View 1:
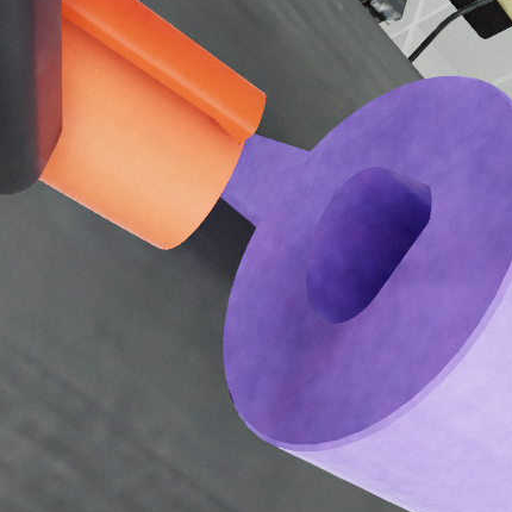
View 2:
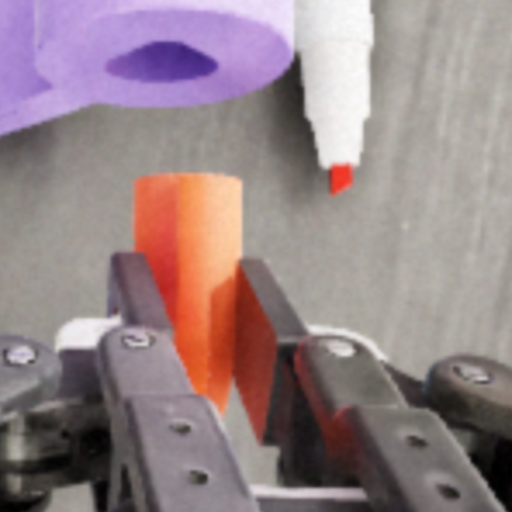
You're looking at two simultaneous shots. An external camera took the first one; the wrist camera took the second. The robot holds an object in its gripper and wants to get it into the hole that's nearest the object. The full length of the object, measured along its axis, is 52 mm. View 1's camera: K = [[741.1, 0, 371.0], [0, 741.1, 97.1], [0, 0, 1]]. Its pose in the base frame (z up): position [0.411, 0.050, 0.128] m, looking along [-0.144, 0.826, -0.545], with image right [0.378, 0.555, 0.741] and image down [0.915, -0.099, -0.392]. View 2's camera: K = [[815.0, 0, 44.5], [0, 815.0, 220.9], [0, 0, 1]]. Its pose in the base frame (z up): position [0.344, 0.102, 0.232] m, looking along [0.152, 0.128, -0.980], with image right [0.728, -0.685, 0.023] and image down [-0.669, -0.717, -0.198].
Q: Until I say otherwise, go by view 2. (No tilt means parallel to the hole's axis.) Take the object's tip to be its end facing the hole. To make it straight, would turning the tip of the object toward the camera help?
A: No
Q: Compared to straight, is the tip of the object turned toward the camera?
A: Yes
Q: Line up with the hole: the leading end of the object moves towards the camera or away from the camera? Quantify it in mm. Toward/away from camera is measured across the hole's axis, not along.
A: Away, 0.5 mm
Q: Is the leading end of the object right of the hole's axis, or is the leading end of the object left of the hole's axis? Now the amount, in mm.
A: Right, 5.8 mm
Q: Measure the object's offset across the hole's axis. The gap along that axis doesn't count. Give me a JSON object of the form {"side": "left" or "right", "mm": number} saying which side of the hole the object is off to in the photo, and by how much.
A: {"side": "right", "mm": 5.8}
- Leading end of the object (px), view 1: [208, 162]
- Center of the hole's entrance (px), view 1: [359, 236]
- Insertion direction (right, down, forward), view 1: [0.66, 0.58, 0.48]
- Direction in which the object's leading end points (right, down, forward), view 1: [0.70, 0.56, 0.45]
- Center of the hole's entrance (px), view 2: [161, 65]
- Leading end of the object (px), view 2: [188, 180]
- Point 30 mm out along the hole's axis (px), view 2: [160, 197]
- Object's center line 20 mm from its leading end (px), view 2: [187, 274]
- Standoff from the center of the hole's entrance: 26.4 mm
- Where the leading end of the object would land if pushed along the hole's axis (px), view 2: [187, 63]
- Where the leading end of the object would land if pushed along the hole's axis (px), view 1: [361, 269]
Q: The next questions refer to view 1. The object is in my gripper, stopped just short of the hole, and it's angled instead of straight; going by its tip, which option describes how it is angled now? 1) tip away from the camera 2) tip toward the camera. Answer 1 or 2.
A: 2
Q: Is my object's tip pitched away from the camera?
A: No.
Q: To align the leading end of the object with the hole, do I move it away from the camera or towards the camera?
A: Away
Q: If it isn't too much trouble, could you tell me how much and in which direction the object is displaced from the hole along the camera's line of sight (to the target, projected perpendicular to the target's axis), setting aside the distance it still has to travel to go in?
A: 4.7 mm toward the camera
